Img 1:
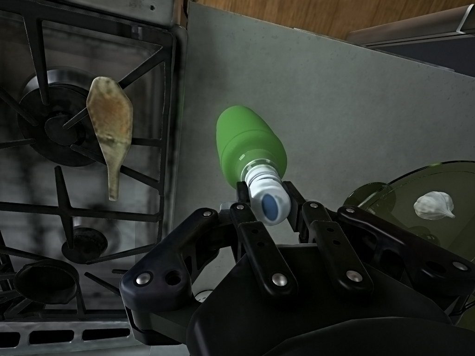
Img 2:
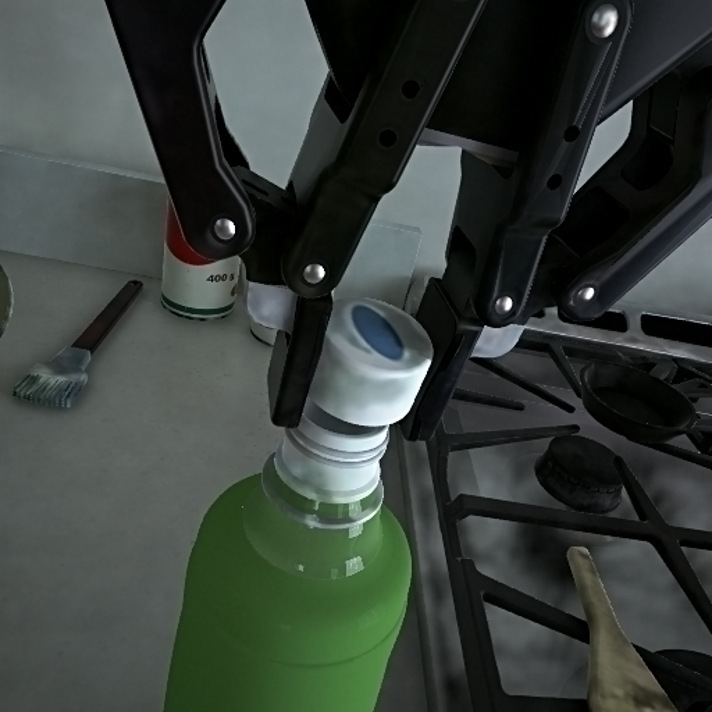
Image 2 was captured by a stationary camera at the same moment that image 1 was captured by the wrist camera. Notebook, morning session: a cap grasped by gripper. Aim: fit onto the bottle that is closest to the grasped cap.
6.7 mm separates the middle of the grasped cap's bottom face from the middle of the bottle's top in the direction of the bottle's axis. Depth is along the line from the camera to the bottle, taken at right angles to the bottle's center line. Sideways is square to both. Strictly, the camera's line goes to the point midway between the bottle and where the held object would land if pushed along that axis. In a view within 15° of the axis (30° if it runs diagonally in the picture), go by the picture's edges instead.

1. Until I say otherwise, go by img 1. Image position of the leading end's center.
(265, 198)

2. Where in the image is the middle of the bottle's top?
(266, 191)

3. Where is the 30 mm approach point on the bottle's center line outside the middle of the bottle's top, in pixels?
(277, 215)

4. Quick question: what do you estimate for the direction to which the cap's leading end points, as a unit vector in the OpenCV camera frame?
[-0.07, -0.30, 0.95]

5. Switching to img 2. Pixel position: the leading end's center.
(356, 383)

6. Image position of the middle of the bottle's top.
(341, 407)

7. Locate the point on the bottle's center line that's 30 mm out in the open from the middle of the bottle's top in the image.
(366, 302)

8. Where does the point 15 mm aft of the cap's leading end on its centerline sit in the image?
(374, 338)

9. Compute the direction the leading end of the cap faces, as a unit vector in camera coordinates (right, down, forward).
[-0.28, 0.75, 0.60]

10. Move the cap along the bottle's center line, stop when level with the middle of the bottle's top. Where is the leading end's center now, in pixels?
(351, 404)

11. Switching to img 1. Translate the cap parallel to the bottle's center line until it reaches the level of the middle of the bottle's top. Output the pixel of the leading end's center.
(263, 193)

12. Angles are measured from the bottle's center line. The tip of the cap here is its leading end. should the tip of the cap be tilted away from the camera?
no

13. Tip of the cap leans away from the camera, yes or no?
Yes

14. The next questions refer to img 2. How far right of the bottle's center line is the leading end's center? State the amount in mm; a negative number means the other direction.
2.2
